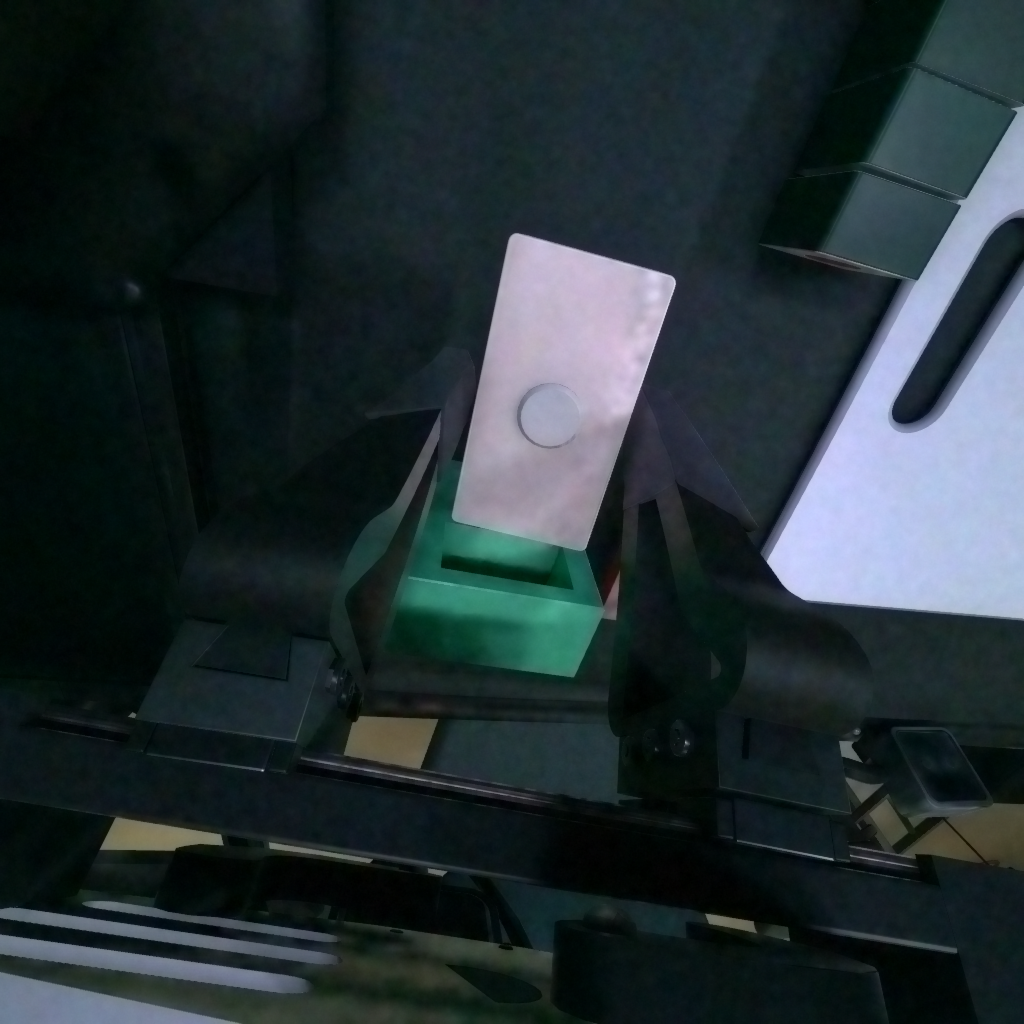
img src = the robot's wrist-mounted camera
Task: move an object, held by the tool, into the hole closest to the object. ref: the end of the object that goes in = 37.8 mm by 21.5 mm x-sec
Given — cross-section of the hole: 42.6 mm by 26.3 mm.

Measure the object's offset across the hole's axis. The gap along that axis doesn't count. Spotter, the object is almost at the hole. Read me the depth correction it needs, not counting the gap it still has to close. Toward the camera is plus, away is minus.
-10.8 mm
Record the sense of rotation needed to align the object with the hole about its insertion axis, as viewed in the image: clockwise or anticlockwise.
anticlockwise
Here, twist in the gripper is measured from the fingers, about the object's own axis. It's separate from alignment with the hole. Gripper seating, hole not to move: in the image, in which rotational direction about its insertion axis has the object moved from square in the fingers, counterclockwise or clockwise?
Clockwise
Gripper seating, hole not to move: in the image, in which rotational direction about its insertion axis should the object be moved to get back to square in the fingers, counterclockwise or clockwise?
Counterclockwise
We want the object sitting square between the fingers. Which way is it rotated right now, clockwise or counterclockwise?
Right now it's rotated clockwise, by 5°.
